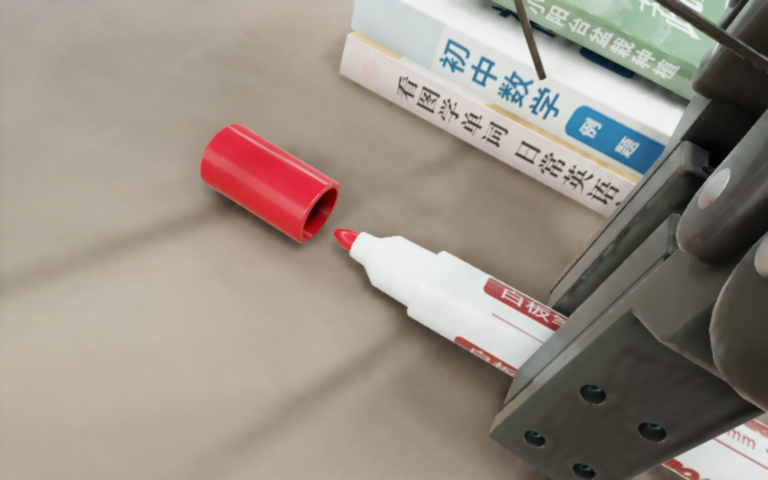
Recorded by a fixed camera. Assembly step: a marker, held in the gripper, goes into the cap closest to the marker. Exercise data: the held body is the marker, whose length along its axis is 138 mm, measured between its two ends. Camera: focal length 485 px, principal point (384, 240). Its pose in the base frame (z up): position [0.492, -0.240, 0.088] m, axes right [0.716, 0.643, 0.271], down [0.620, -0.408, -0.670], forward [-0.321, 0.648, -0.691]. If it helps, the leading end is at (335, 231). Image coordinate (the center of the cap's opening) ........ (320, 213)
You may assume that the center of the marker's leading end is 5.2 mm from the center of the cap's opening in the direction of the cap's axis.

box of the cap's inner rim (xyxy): [302, 187, 336, 238]
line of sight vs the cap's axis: 72°
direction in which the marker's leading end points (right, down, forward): [-0.85, -0.47, 0.22]
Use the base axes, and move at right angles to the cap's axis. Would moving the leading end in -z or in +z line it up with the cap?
+z
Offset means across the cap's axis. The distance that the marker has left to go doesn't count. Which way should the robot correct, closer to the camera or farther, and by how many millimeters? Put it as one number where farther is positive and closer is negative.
-1.3 mm
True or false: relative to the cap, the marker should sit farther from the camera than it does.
False
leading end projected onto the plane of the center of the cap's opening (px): (317, 220)
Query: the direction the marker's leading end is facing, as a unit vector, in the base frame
[-0.97, -0.21, -0.07]
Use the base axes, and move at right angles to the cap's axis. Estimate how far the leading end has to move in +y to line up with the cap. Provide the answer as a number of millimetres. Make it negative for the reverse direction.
0.4
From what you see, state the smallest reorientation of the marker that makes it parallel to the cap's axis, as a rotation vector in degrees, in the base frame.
[-1, 4, 1]
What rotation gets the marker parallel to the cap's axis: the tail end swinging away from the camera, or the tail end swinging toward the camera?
away
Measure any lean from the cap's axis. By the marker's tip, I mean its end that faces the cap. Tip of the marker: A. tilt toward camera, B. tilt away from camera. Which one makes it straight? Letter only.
A
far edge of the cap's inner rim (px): (327, 218)
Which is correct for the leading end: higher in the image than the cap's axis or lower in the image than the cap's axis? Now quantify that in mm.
lower, 1.7 mm
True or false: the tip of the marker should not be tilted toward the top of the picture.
False
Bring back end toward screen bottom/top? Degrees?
Toward screen bottom, 2°
